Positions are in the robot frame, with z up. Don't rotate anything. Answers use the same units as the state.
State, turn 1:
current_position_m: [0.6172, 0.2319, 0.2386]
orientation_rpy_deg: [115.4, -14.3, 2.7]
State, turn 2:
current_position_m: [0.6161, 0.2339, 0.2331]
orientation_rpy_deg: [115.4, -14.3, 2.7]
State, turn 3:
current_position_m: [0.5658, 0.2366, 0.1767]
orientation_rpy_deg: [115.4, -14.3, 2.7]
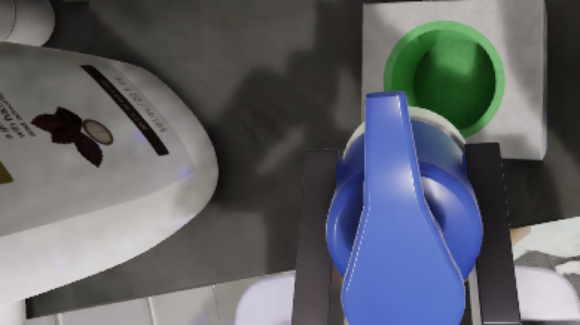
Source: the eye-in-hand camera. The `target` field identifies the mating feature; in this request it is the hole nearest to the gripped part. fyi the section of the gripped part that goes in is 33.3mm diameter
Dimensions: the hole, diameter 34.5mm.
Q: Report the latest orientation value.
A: [115.4, -14.3, 2.7]
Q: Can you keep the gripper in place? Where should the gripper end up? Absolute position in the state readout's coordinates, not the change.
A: [0.5658, 0.2366, 0.1767]
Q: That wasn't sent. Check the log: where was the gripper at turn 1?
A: [0.6172, 0.2319, 0.2386]
